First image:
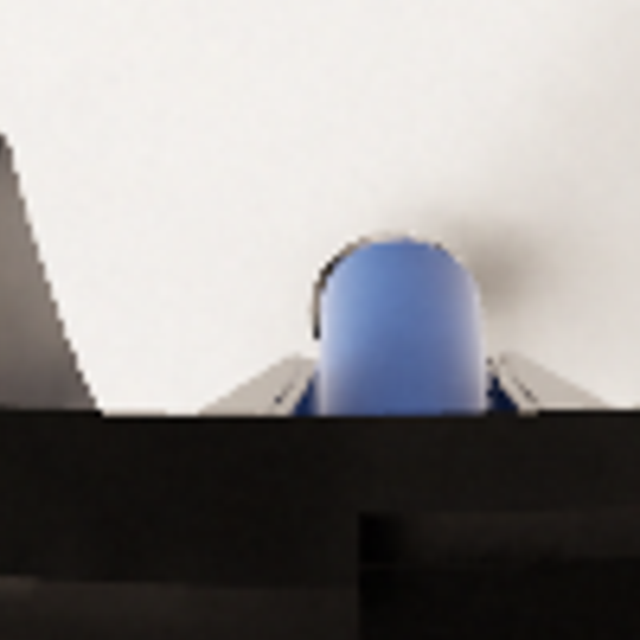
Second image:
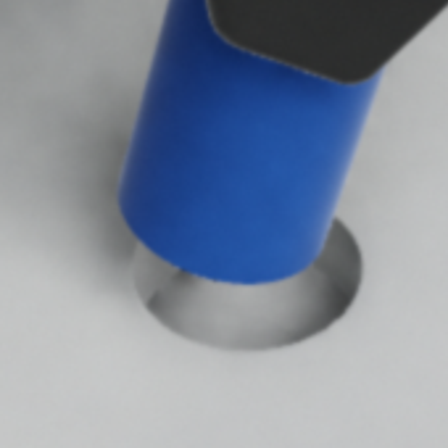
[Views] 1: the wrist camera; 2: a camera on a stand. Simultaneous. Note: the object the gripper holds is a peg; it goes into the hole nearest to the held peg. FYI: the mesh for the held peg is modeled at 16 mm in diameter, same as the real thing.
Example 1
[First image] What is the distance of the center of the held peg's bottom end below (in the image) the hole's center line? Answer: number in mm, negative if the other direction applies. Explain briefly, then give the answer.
Leading end at [400, 307], hole at [393, 311]
Gap along the axis ≈ 5.4 mm
Pushed straight in, it lands at [399, 296]
Its miss has a component of 15.7 px up in the image
Scale that way ≈ 9.18 px/mm
Offset = 15.7 / 9.18 = 1.7 mm
Answer: -1.7

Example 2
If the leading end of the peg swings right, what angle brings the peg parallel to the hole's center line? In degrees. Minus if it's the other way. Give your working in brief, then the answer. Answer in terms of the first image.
Leading end at [400, 307]
20 mm back along its center line: [402, 405]
If it were straight, that would be at [406, 353]
The difference has a component of 3.2 px left
At about 11.02 px/mm, that's 3.2 / 11.02 = 0.3 mm
Its back end leans asin(0.3 / 20) = 1° that way, so its leading end points right
Answer: -1

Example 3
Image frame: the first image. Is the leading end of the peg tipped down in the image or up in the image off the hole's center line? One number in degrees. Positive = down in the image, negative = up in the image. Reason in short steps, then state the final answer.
Leading end at [400, 307]
20 mm back along its center line: [402, 405]
If it were straight, that would be at [406, 353]
The difference has a component of 53.9 px down in the image
At about 10.36 px/mm, that's 53.9 / 10.36 = 5.2 mm
Its back end leans asin(5.2 / 20) = 15° that way, so its leading end points up in the image
Answer: -15
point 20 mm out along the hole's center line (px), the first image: [398, 357]
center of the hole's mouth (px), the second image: [246, 265]
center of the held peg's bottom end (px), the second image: [220, 213]
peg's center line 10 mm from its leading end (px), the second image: [251, 114]
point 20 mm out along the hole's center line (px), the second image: [238, 69]
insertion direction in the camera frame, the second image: [0.13, 0.76, 0.63]
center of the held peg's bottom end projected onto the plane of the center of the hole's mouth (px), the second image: [222, 263]

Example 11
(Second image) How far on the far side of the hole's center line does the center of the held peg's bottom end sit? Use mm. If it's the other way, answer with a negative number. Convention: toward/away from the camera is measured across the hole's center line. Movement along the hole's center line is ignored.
0.3
